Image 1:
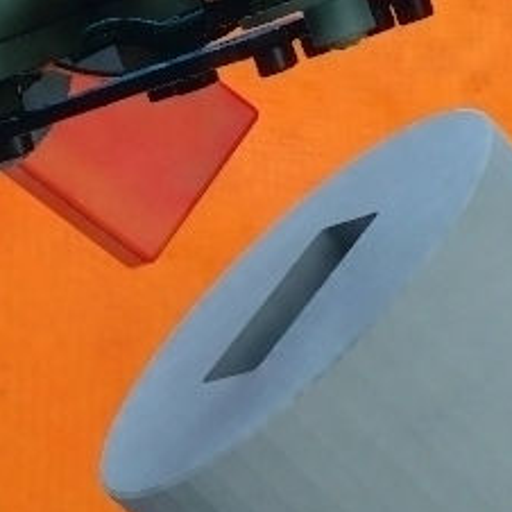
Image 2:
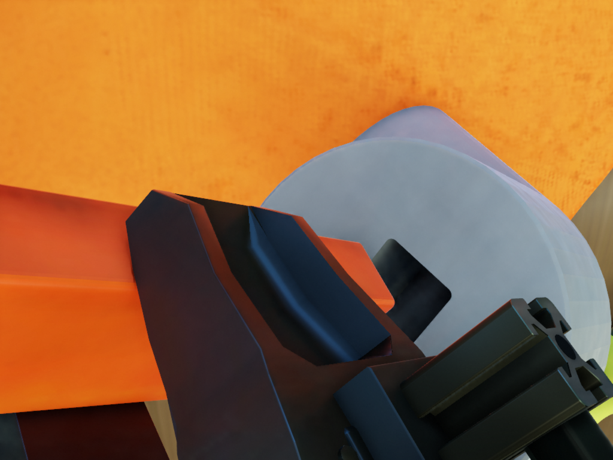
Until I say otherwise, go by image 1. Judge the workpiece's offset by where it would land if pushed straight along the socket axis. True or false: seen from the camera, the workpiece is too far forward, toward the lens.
False
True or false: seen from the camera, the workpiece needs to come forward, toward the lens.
True
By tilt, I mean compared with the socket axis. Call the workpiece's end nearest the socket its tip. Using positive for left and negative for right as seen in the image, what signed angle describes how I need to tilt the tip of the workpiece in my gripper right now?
7.8°
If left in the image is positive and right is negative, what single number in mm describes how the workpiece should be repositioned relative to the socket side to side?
+1.3 mm
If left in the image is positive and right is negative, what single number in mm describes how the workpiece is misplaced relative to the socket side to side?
-1.3 mm
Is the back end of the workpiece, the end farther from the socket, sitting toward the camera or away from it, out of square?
Away from it
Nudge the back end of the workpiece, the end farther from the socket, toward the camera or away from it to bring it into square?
Toward the camera
